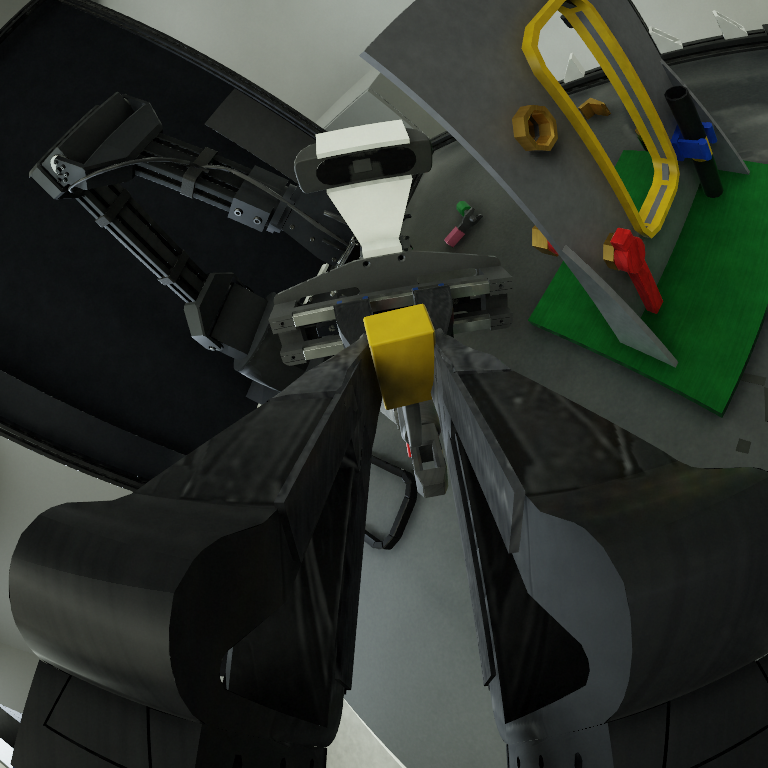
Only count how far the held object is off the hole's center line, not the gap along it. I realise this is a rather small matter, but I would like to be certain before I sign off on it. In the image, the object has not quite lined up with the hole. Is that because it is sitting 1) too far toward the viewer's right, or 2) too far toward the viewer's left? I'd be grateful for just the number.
2

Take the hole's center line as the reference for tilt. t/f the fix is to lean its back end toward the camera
false

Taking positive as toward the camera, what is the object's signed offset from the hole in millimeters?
-2.6 mm

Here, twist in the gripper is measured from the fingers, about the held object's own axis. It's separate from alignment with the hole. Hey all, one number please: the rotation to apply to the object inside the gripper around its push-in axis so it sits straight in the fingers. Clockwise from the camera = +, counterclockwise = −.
11°
